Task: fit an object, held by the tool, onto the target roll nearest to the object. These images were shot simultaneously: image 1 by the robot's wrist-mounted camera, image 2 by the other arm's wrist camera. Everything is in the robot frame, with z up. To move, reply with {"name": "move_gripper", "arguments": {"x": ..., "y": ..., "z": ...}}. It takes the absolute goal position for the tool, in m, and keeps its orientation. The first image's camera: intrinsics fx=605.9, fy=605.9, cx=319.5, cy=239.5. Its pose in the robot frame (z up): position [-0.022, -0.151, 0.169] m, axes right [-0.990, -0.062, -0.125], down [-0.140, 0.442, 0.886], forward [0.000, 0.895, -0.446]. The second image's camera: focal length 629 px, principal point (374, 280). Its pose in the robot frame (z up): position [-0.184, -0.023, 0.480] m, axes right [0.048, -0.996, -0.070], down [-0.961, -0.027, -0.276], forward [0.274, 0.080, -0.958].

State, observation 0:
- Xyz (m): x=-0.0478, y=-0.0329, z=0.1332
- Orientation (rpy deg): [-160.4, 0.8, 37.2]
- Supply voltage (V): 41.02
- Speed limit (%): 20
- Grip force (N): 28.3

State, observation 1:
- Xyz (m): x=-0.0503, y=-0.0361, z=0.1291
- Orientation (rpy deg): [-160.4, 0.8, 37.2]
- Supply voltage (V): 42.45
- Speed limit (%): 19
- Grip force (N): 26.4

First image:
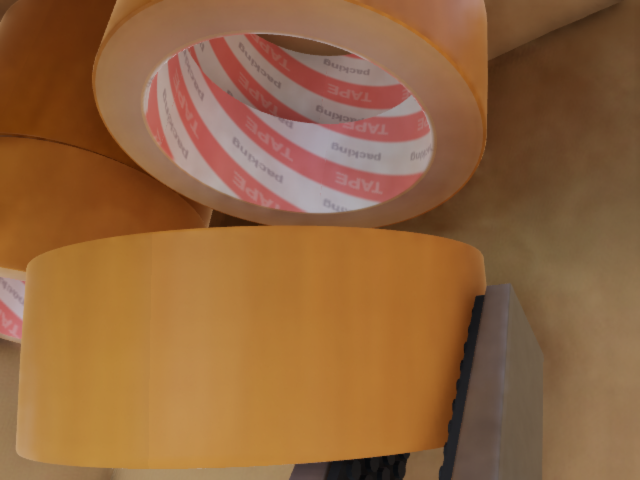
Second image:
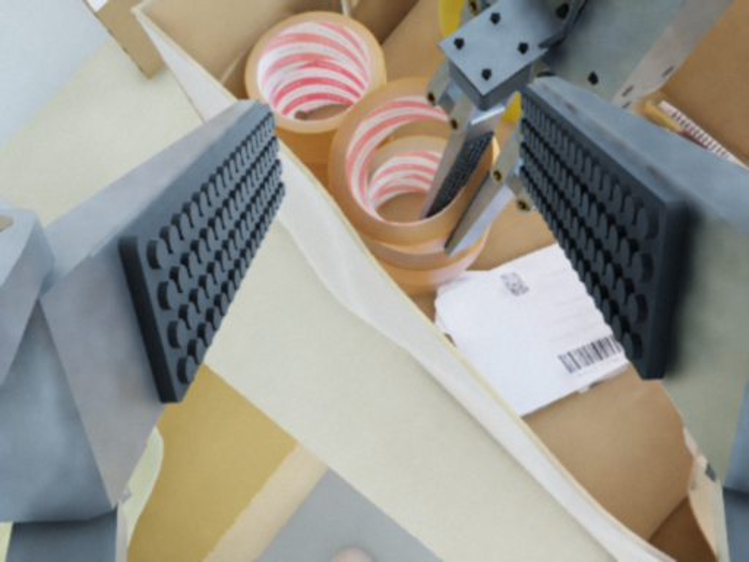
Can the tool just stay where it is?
{"name": "move_gripper", "arguments": {"x": -0.0503, "y": -0.0361, "z": 0.1291}}

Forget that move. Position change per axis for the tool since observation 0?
x=-0.0025, y=-0.0032, z=-0.0041

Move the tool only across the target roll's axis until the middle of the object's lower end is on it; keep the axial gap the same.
{"name": "move_gripper", "arguments": {"x": -0.0504, "y": -0.0346, "z": 0.1291}}
